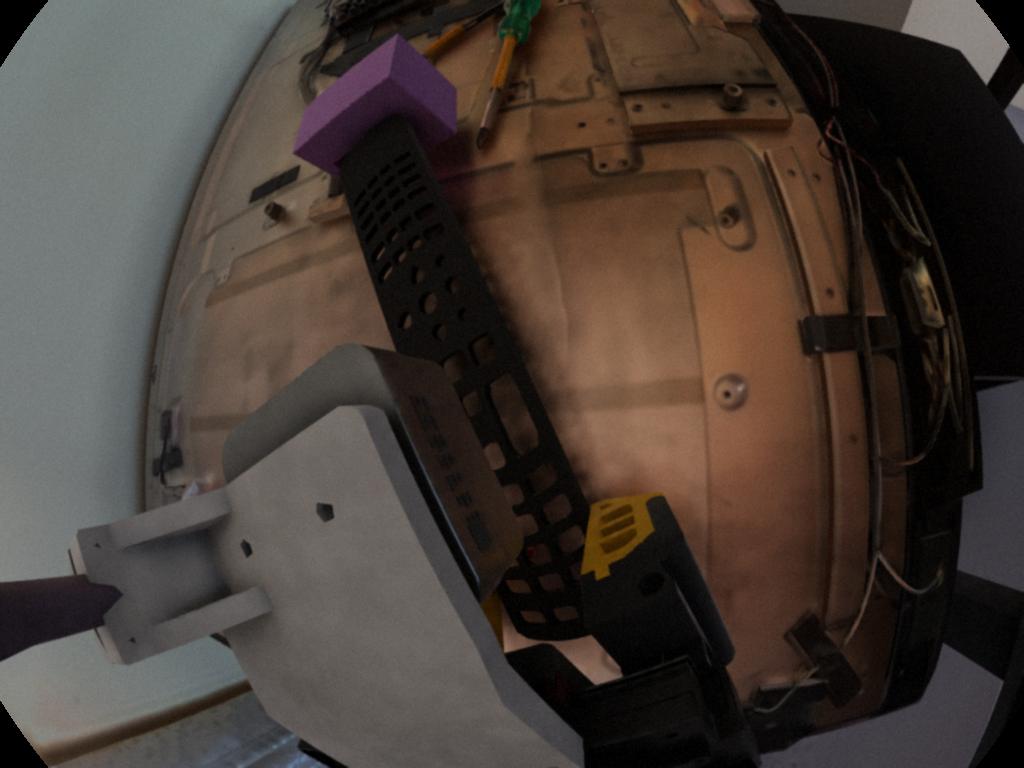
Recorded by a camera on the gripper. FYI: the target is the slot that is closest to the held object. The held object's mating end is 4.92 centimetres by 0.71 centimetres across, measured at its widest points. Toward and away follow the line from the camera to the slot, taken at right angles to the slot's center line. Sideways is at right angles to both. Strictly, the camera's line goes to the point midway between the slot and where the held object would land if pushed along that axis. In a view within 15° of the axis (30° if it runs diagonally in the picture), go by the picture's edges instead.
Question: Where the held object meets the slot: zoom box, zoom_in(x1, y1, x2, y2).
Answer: zoom_in(170, 50, 570, 450)
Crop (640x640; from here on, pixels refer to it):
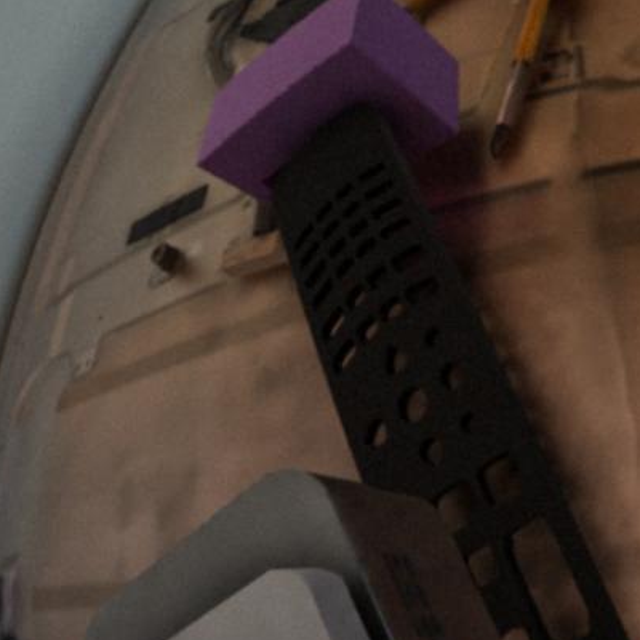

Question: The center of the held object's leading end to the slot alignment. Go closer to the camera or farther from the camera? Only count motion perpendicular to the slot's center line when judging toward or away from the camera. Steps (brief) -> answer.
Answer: Leading end at (317, 140), slot at (312, 154)
Gap along the axis ≈ 3.4 mm
Pushed straight in, it lands at (318, 133)
Its miss has a component of 20.9 px closer to the camera
Scale that way ≈ 1.92 px/mm
Offset = 20.9 / 1.92 = 10.9 mm
=> Farther

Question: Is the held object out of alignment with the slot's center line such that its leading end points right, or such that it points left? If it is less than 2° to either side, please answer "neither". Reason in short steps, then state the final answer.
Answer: Leading end at (317, 140)
50 mm back along its center line: (352, 235)
If it were straight, that would be at (301, 251)
The difference has a component of 49.0 px right
At about 3.21 px/mm, that's 49.0 / 3.21 = 15.3 mm
Its back end leans asin(15.3 / 50) = 18° that way, so its leading end points left
=> Left

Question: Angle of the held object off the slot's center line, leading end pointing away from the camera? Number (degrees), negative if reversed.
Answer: +8
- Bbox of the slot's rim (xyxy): [261, 117, 371, 189]
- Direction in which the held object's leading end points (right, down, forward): [-0.40, -0.89, 0.19]
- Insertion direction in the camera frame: [-0.08, -0.98, 0.20]
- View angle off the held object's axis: 40°
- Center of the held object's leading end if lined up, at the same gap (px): (311, 160)
